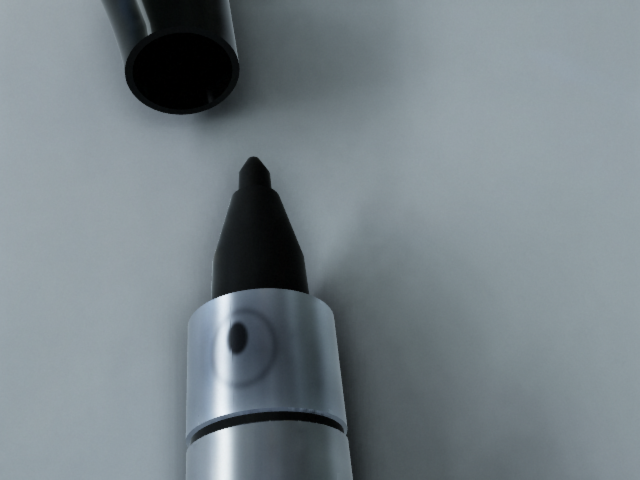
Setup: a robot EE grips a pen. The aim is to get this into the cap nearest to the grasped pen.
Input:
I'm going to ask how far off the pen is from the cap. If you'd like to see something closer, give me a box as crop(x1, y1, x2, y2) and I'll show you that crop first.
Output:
crop(20, 0, 400, 380)
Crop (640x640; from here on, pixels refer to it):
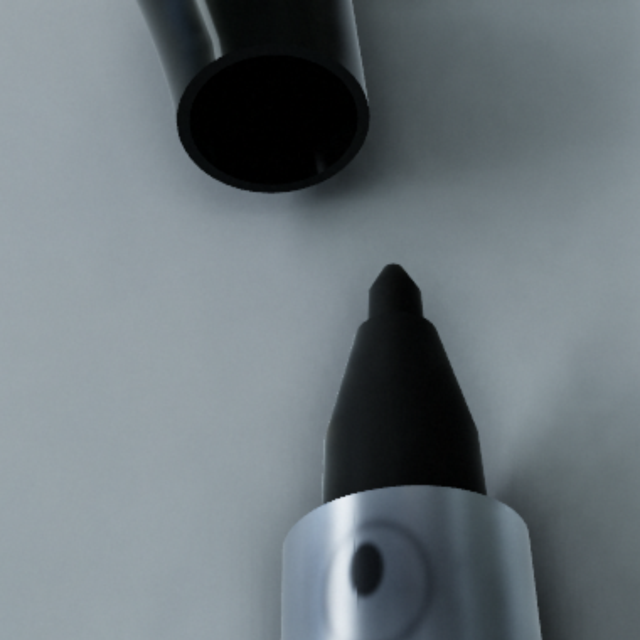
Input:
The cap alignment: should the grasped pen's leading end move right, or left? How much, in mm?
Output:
Left, 6.9 mm
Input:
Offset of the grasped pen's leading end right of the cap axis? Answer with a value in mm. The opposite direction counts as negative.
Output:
6.9
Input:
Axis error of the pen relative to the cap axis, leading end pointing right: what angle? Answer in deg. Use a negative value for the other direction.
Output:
7
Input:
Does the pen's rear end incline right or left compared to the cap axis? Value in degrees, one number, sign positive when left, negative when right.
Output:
7
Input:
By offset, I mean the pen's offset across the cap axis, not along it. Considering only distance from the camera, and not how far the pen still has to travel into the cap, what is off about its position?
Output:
It is too far from the camera
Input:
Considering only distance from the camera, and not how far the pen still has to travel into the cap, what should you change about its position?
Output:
Move it closer to the camera
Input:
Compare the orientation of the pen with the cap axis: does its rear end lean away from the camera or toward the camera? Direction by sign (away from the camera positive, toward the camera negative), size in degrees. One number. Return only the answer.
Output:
0
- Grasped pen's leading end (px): [392, 267]
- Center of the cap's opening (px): [275, 123]
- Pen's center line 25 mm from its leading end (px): [408, 566]
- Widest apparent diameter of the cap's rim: 168 px
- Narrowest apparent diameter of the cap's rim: 129 px
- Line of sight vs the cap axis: 41°
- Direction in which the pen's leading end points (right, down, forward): [-0.10, -0.82, 0.57]
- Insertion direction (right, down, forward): [-0.22, -0.80, 0.55]
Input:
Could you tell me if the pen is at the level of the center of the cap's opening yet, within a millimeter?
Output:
No
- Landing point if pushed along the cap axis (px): [358, 116]
